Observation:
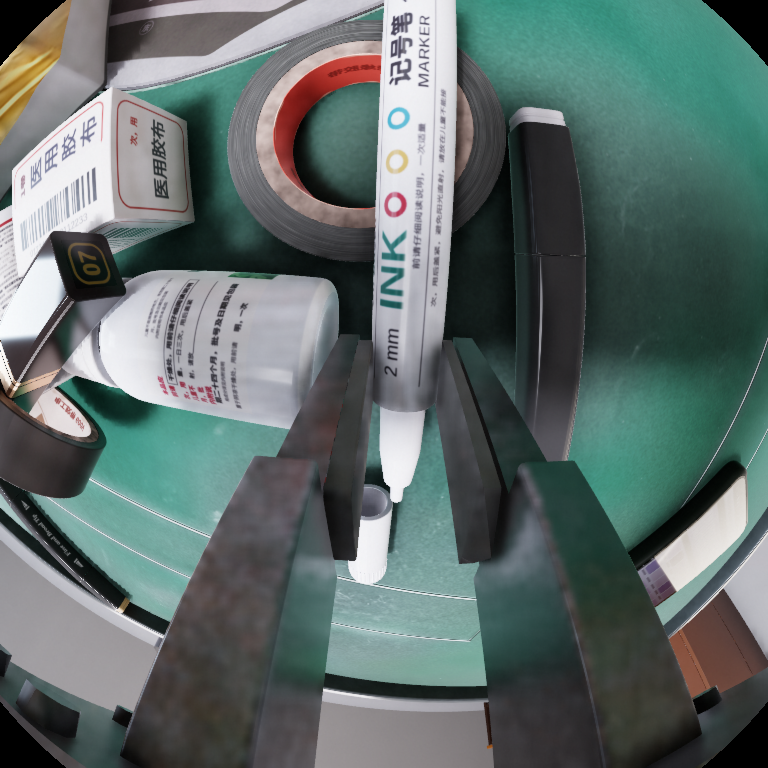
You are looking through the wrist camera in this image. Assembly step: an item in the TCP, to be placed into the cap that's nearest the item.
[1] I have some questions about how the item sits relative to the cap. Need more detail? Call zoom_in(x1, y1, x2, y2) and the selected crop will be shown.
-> zoom_in(280, 410, 450, 580)
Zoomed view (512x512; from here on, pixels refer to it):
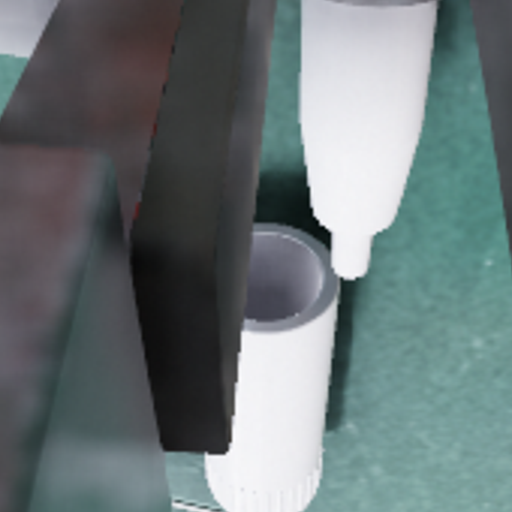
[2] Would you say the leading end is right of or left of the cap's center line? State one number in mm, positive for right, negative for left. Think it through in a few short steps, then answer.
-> Leading end at [349, 274], cap at [265, 275]
Gap along the axis ≈ 6.1 mm
Pushed straight in, it lands at [345, 314]
Its miss has a component of 82.3 px right
Scale that way ≈ 10.35 px/mm
Offset = 82.3 / 10.35 = 8.0 mm
Answer: +8.0
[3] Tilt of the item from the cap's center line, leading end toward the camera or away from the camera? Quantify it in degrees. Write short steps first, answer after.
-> Leading end at [349, 274]
20 mm back along its center line: [363, 96]
If it were straight, that would be at [365, 111]
The difference has a component of 15.7 px away from the camera
At about 8.13 px/mm, that's 15.7 / 8.13 = 1.9 mm
Its back end leans asin(1.9 / 20) = 5° that way, so its leading end points toward the camera
Answer: toward, 5°
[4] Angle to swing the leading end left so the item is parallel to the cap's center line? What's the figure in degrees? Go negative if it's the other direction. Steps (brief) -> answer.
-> Leading end at [349, 274]
20 mm back along its center line: [363, 96]
If it were straight, that would be at [365, 111]
The difference has a component of 1.8 px left
At about 12.57 px/mm, that's 1.8 / 12.57 = 0.1 mm
Its back end leans asin(0.1 / 20) = 0° that way
Answer: 0
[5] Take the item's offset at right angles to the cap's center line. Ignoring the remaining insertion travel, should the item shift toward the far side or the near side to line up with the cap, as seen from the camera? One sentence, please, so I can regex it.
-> It should shift toward the far side.
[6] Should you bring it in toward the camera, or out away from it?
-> Out away from it
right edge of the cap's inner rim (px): [322, 278]
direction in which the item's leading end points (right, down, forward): [-0.03, 0.91, 0.42]
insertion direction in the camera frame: [-0.04, 0.86, 0.51]
